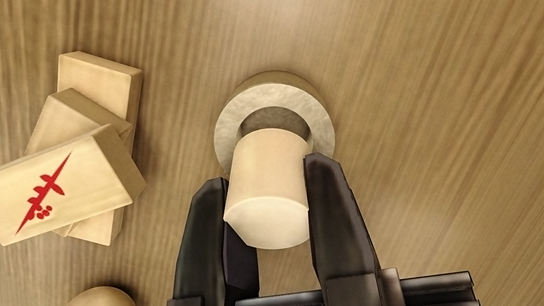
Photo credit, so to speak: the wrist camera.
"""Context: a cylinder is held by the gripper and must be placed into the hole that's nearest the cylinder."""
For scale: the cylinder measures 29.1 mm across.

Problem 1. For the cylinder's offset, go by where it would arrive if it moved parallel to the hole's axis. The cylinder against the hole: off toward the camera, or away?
away
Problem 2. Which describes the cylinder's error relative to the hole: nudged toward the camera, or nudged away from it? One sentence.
It's nudged away from the camera.
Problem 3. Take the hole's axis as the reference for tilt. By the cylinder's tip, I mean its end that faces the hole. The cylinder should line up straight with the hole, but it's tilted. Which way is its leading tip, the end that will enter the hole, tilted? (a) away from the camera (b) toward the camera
b
